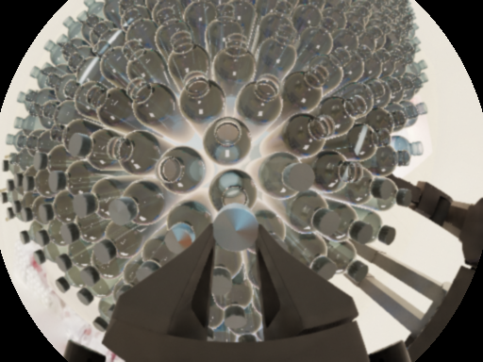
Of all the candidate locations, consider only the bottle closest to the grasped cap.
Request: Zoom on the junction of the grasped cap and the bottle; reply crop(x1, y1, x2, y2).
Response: crop(190, 170, 290, 270)
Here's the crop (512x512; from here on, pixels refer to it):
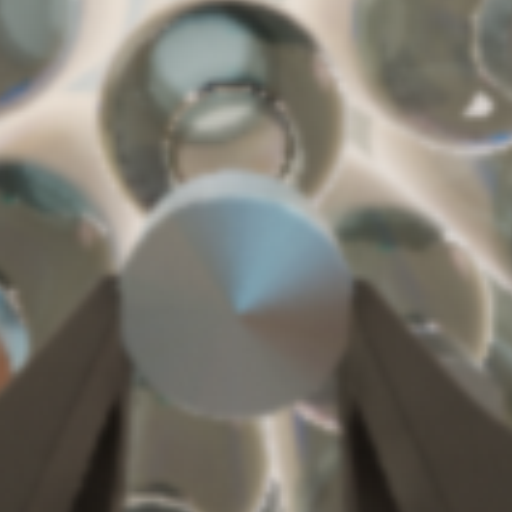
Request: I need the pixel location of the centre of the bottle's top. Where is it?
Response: (235, 162)
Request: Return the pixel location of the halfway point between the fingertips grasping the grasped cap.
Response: (235, 313)
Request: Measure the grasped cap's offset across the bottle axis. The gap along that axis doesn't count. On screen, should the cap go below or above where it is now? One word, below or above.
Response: above
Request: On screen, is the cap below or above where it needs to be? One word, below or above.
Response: below
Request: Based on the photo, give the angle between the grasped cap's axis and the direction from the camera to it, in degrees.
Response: 16°
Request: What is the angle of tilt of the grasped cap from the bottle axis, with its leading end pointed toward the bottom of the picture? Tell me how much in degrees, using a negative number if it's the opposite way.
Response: 1
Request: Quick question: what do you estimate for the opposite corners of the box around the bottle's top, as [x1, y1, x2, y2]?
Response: [166, 94, 303, 227]
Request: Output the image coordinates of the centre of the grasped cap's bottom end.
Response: (235, 273)
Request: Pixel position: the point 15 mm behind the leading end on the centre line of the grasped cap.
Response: (235, 308)
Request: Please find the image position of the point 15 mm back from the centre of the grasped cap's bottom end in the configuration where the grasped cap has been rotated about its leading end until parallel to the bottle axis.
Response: (242, 310)
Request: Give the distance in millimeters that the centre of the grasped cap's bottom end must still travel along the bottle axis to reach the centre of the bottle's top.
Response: Can't tell exactly when looking along the axis: about 33 to 50 mm. A look from the side would settle it.
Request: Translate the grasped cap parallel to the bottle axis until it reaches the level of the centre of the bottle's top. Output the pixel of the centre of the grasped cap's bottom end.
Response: (223, 205)
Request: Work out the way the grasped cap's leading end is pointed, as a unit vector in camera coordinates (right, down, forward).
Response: [-0.03, -0.04, 1.00]
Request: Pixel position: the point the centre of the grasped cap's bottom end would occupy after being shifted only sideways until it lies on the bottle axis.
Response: (252, 217)
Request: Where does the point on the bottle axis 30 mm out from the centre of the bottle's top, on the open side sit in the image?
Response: (246, 198)
